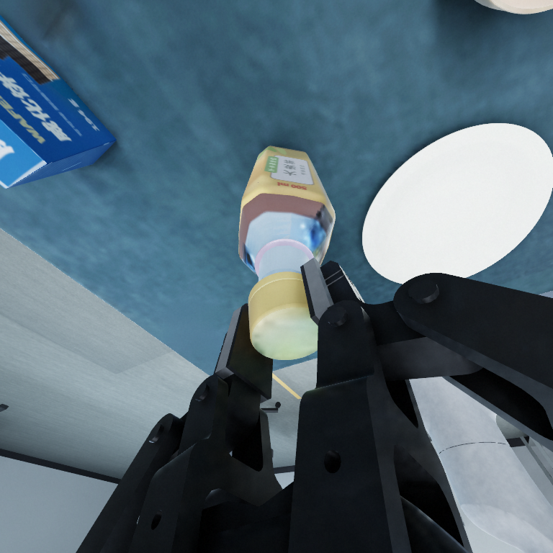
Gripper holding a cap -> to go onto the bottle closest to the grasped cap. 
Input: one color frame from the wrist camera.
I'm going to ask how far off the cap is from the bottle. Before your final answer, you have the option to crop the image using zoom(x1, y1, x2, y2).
zoom(210, 230, 360, 380)
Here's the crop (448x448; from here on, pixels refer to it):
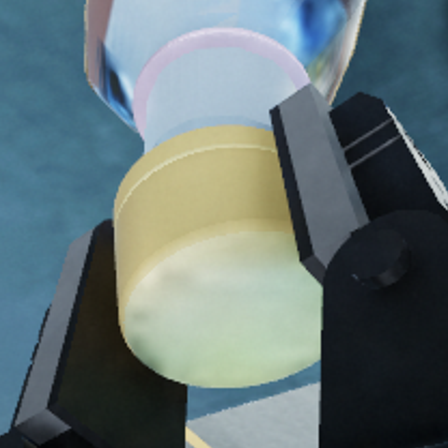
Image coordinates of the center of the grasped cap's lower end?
(220, 209)
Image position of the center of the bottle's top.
(223, 179)
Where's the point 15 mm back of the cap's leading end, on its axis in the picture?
(234, 284)
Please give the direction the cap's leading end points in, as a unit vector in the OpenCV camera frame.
[-0.10, -0.59, 0.80]
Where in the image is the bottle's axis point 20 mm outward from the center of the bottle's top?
(223, 272)
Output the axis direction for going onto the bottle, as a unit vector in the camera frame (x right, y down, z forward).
[0.03, -0.62, 0.78]
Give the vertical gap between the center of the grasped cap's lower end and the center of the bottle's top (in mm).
9.9
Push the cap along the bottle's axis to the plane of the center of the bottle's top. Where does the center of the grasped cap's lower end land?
(220, 167)
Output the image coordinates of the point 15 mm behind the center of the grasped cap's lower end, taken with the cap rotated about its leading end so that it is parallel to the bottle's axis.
(219, 287)
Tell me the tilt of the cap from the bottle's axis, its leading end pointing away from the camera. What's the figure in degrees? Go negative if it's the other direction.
2
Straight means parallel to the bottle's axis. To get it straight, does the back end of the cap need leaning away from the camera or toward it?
Away from the camera
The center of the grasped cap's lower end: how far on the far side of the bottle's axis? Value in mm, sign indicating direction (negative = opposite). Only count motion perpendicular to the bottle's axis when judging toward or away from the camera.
-2.6
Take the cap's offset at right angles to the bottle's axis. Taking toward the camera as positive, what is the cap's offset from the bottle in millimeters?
2.6 mm
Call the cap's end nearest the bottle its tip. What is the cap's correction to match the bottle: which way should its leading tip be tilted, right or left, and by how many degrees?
Right, 8 degrees
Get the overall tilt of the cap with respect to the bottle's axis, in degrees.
8
